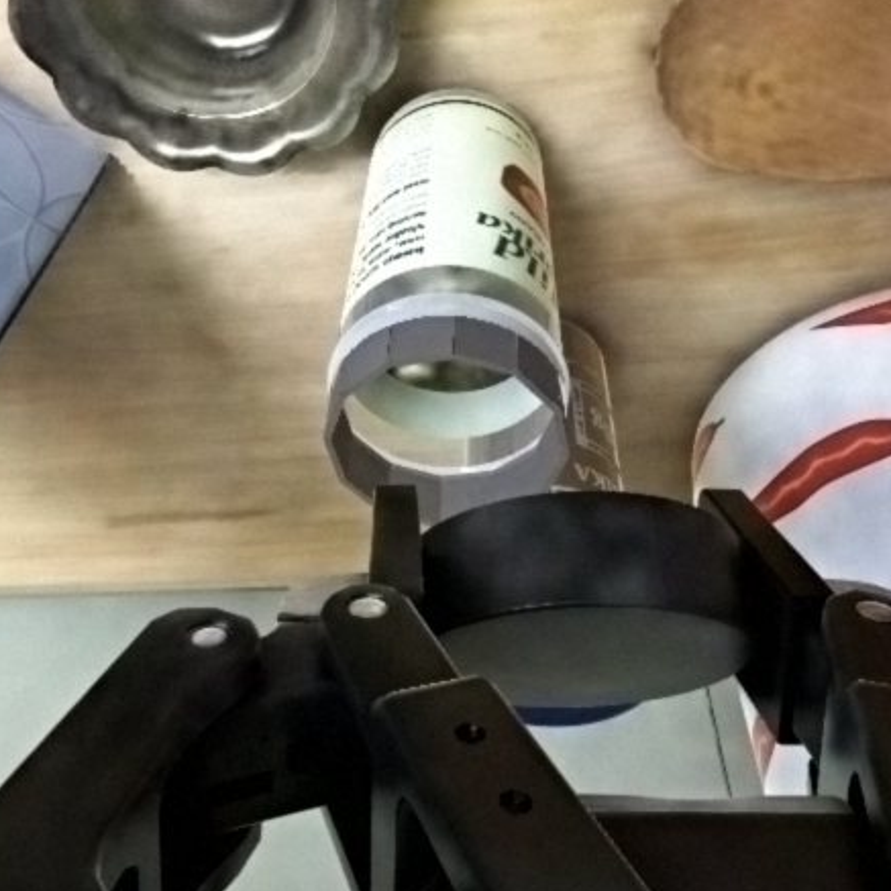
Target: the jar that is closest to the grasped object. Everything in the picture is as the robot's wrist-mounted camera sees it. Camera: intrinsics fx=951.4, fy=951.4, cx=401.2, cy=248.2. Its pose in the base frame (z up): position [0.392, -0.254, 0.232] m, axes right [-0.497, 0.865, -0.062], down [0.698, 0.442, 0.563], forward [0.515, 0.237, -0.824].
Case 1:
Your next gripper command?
Tilt the grasped object's back end 16.7° toward the camera, pivoting on its leading end. Shift the grasped object 20.0 mm left and 3.5 mm away from the camera. Then slide it straight on.
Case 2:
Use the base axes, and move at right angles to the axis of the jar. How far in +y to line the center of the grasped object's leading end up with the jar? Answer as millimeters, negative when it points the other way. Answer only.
-14.5
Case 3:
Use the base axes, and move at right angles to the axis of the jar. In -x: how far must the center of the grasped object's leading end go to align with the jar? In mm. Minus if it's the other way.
-14.2
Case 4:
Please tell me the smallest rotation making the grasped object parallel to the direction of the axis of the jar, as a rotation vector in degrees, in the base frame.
[11, -13, 0]
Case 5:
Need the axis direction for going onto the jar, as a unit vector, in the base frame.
[0.00, 0.00, -1.00]
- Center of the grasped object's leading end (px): (568, 560)
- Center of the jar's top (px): (445, 447)
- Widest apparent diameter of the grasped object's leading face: 332 px
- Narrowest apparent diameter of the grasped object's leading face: 125 px
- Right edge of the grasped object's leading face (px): (736, 555)
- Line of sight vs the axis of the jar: 46.1°
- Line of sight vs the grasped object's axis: 69.2°
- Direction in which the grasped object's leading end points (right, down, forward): [0.00, -0.78, 0.63]
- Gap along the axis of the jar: 27.8 mm
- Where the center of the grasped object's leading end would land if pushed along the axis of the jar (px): (555, 432)
